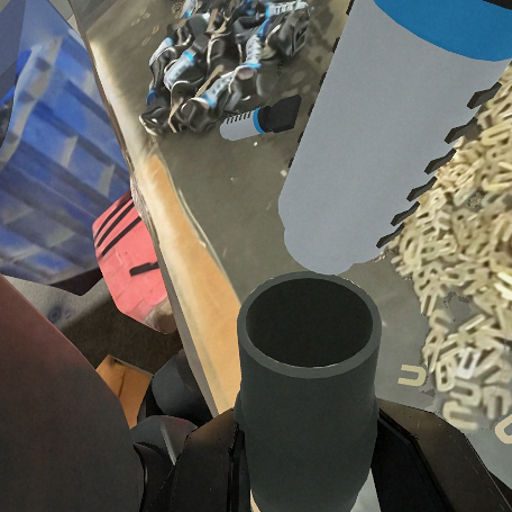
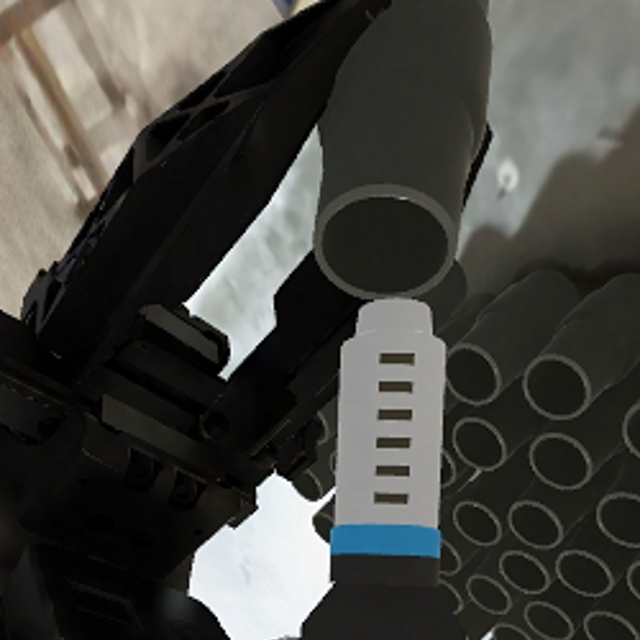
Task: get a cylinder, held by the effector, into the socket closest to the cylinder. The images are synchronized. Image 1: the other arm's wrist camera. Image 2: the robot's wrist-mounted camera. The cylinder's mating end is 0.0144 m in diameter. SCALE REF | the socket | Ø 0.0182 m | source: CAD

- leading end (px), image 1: [320, 245]
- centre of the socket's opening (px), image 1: [309, 316]
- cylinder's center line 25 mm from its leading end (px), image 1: [413, 65]
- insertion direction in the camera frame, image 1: [0.04, 0.70, 0.71]
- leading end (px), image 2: [394, 312]
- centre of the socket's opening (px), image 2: [383, 252]
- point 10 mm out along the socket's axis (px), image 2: [375, 308]
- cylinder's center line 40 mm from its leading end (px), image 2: [382, 598]
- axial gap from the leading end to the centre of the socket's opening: 10.9 mm
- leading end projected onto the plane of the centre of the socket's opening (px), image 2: [402, 250]
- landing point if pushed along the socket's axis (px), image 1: [318, 305]
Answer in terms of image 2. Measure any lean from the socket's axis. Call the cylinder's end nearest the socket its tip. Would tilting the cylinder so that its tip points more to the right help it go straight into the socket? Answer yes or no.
yes
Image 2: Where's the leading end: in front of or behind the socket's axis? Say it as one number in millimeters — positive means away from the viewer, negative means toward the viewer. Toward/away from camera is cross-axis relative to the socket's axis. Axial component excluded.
-0.5
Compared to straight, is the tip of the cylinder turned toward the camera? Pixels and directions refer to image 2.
Yes
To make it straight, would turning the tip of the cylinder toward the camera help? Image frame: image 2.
No
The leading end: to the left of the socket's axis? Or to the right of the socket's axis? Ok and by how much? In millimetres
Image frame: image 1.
right, 1.3 mm
